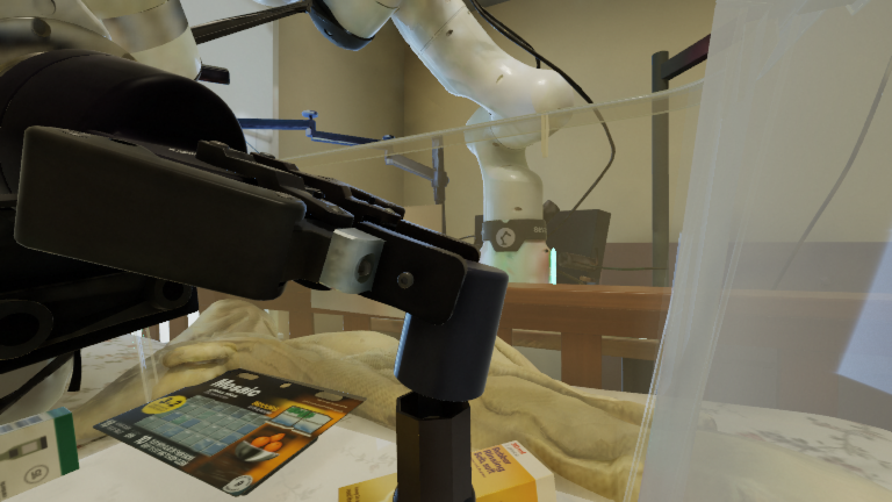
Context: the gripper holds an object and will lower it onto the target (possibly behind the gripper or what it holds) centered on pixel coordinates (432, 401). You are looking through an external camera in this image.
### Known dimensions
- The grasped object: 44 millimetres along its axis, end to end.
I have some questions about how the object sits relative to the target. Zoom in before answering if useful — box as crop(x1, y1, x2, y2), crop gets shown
crop(340, 300, 520, 480)
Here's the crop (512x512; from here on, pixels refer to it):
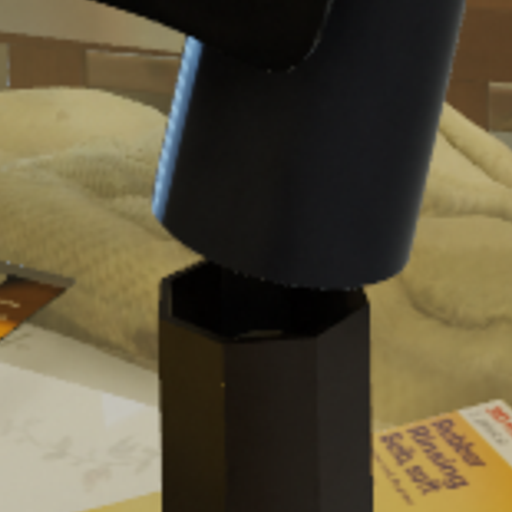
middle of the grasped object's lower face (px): x=280, y=220
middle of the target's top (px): x=260, y=290
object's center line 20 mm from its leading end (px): x=312, y=73
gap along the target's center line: 9.6 mm
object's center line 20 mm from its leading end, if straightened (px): x=278, y=68
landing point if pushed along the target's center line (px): x=282, y=293
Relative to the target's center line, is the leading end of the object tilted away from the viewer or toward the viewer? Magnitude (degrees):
away, 3°
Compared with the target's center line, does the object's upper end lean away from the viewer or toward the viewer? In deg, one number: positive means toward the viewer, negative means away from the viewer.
3
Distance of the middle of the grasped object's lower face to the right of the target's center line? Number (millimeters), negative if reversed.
2.8
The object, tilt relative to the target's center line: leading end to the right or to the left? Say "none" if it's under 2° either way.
left
